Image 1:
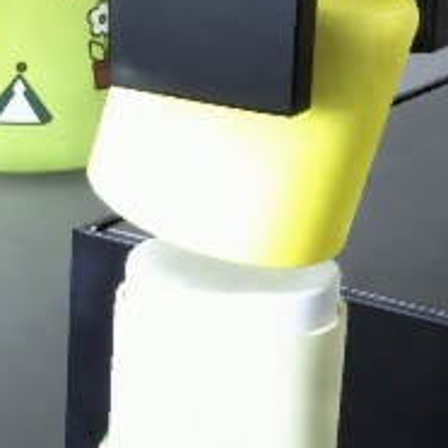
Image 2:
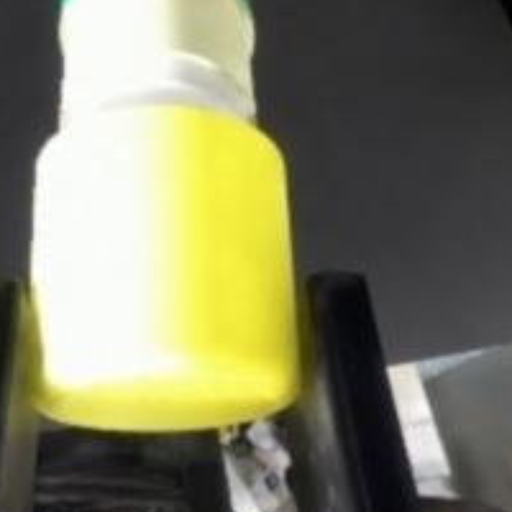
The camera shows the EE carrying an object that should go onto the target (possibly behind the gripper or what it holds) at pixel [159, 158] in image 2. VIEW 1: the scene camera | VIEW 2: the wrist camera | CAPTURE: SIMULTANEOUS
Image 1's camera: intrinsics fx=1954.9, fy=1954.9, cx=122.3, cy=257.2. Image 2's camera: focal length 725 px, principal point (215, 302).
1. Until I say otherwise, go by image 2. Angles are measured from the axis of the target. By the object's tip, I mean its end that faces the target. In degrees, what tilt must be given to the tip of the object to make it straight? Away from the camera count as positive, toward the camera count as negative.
+13.9°
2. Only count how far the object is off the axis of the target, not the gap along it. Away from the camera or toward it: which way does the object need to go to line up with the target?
away
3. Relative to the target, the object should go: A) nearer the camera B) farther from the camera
B
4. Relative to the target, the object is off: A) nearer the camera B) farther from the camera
A
